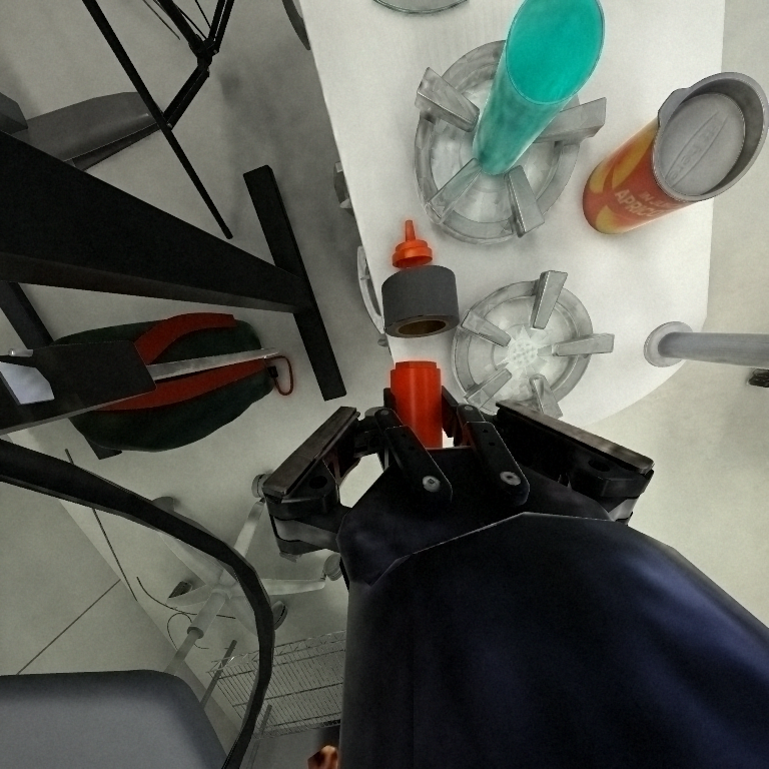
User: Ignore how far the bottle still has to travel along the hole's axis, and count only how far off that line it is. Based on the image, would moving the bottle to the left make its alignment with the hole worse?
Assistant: Yes
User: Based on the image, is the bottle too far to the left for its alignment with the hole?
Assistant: Yes
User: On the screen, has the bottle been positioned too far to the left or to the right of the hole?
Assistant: It has been positioned too far to the left.
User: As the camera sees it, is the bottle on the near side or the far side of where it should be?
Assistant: the near side
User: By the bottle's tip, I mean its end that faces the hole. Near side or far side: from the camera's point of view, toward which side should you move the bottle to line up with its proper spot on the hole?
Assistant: Far side
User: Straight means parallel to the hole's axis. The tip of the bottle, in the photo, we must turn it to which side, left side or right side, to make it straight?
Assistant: left
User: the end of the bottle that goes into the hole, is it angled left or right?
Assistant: right
